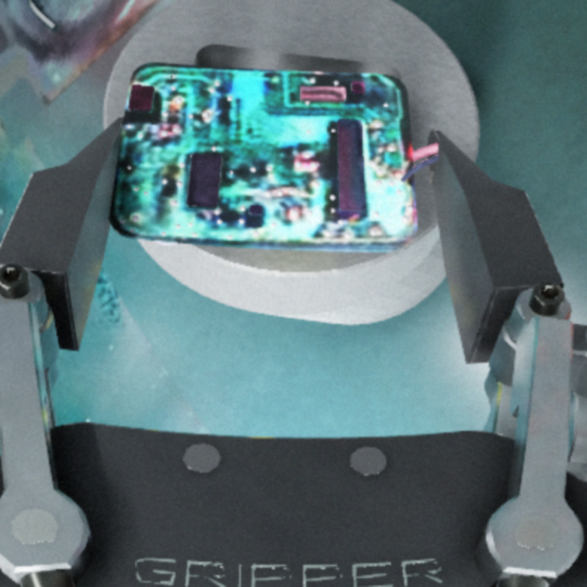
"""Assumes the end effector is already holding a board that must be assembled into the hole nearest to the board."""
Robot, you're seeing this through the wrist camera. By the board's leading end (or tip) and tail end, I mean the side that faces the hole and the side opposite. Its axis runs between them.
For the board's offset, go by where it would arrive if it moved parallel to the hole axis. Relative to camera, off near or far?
Near

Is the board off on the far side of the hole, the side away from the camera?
No

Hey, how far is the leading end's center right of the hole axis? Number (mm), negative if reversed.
-3.8

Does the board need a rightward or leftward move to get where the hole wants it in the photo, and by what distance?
Rightward, 3.8 mm

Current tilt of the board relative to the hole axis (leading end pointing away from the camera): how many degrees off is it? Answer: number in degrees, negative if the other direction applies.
+7
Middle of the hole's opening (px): (294, 101)
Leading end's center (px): (267, 196)
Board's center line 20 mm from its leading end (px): (271, 161)
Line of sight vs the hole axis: 37°
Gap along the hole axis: 7.2 mm
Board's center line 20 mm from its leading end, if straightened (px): (272, 152)
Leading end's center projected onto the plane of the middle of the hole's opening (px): (265, 211)
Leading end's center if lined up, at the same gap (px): (296, 85)
